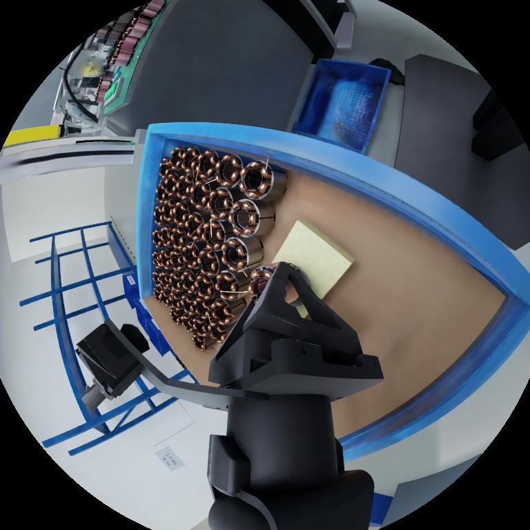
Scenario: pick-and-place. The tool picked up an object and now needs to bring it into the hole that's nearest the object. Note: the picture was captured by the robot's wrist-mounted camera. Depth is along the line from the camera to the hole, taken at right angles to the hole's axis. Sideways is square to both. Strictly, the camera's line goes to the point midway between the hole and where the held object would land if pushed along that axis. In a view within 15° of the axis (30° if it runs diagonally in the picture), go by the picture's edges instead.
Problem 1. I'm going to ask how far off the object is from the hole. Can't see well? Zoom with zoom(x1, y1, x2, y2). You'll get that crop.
zoom(230, 220, 330, 320)
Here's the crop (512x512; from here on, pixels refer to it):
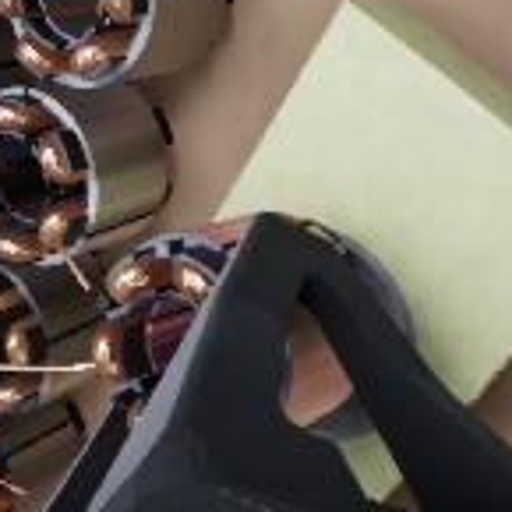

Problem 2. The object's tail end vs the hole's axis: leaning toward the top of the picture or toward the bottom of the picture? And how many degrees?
6° up

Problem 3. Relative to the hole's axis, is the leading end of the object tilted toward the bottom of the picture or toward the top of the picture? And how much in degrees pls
6° down

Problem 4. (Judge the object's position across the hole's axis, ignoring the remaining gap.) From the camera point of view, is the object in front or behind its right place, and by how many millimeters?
In front, 5 mm

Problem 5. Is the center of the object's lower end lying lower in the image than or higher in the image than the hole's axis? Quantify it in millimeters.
5 mm higher

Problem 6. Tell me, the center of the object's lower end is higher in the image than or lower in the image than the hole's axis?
higher

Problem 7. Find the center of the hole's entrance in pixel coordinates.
[310, 335]

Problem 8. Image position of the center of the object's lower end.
[293, 311]

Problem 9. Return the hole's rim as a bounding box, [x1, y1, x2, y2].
[222, 234, 406, 431]

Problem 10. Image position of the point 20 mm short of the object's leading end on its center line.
[224, 338]

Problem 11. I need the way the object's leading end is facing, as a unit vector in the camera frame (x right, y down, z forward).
[0.64, -0.15, 0.75]

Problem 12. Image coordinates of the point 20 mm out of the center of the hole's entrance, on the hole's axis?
[253, 373]

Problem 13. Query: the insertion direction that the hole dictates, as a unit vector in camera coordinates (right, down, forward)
[0.58, -0.24, 0.78]

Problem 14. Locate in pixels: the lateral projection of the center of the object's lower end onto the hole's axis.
[290, 348]

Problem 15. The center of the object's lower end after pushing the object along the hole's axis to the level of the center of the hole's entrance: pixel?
[312, 299]
